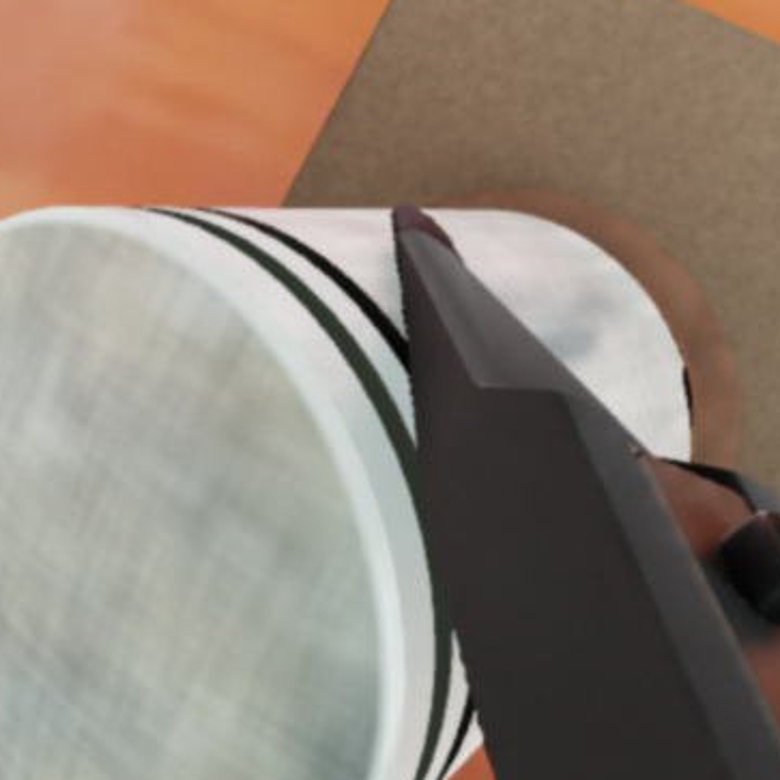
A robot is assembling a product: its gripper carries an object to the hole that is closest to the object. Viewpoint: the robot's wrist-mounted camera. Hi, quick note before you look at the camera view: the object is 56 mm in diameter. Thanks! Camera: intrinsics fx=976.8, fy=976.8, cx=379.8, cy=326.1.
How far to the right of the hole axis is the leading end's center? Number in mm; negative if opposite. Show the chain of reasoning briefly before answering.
Leading end at (483, 420), hole at (500, 413)
Gap along the axis ≈ 16.5 mm
Pushed straight in, it lands at (500, 413)
Its miss has a component of 0.2 px to the right
Scale that way ≈ 6.64 px/mm
Offset = 0.2 / 6.64 = 0.0 mm
Final answer: 0.0
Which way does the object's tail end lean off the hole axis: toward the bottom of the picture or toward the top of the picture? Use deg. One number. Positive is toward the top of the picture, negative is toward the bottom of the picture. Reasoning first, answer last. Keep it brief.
Leading end at (483, 420)
50 mm back along its center line: (241, 518)
If it were straight, that would be at (388, 455)
The difference has a component of 71.9 px toward the bottom of the picture
At about 11.46 px/mm, that's 71.9 / 11.46 = 6.3 mm
Its tail end leans asin(6.3 / 50) = 7° that way, so its leading end points toward the top of the picture
Final answer: -7
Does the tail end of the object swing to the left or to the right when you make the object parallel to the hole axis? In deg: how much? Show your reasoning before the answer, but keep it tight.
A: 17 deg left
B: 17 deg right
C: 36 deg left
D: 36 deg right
Leading end at (483, 420)
50 mm back along its center line: (241, 518)
If it were straight, that would be at (388, 455)
The difference has a component of 156.3 px to the left
At about 10.81 px/mm, that's 156.3 / 10.81 = 14.5 mm
Its tail end leans asin(14.5 / 50) = 17° that way, so its leading end points to the right
Final answer: B
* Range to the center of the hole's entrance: 14.9 cm
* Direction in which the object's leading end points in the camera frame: [0.53, -0.10, 0.84]
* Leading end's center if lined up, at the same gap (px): (482, 420)
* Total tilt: 18 deg
